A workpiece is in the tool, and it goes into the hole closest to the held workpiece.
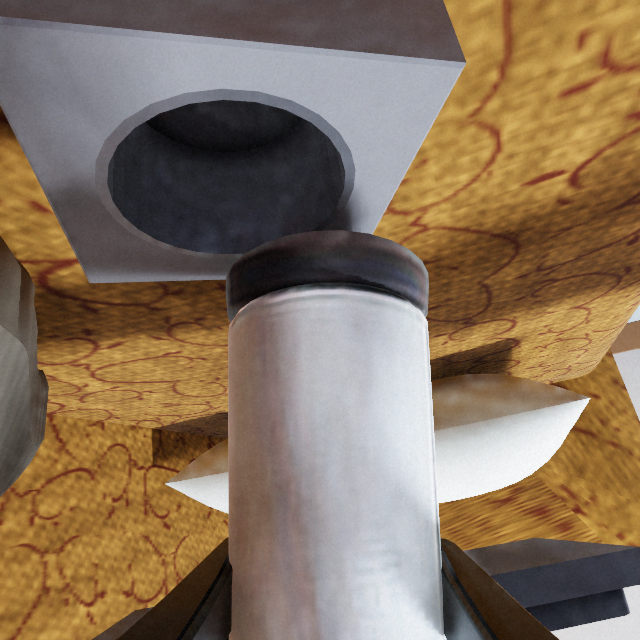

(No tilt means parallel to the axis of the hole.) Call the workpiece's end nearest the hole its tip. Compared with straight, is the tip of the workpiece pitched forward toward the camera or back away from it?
The tip is pitched back away from the camera.
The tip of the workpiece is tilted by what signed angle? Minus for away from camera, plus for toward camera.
-5°
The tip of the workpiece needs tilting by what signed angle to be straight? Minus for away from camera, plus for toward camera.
+5°
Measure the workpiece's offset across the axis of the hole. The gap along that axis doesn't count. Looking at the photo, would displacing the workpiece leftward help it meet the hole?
Yes
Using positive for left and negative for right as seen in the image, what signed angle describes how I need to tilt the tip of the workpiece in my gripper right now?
7°
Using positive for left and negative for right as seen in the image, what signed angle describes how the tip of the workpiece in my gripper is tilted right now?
-7°
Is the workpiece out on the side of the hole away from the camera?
Yes
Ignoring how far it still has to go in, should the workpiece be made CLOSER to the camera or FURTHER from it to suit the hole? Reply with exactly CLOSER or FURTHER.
CLOSER
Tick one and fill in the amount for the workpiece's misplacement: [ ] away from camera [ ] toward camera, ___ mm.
Away from camera, 17 mm
